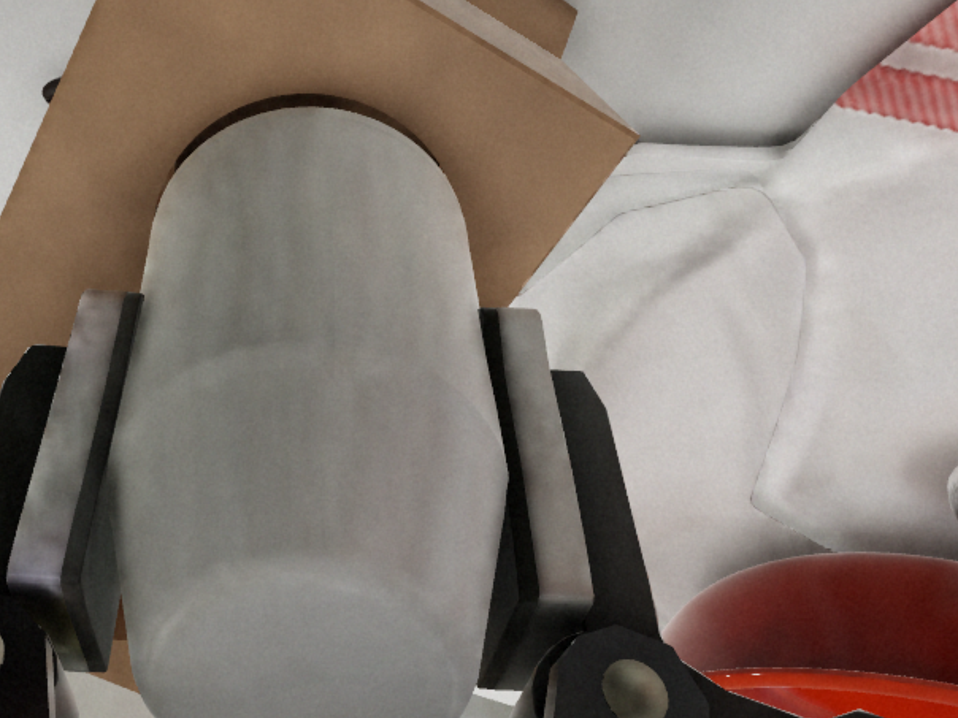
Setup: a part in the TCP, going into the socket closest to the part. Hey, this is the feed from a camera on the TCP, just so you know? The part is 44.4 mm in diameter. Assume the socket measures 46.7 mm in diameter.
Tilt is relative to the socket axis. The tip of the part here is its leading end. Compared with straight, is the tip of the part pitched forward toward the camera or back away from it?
The tip is pitched forward toward the camera.
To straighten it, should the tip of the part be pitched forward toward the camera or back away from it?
The tip should be pitched back away from the camera.
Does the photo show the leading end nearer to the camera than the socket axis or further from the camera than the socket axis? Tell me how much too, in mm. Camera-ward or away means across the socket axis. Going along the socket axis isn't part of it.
nearer, 2.6 mm
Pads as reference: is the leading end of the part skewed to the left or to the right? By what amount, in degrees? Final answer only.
0 degrees
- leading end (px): [308, 256]
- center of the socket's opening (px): [305, 246]
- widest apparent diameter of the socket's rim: 307 px
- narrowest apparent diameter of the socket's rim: 282 px
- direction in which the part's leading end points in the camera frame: [0.03, -0.55, 0.83]
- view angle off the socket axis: 23 degrees
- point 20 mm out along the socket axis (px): [304, 306]
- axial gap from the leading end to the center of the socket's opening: 9.6 mm
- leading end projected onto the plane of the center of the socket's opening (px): [308, 230]
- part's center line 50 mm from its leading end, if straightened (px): [305, 472]
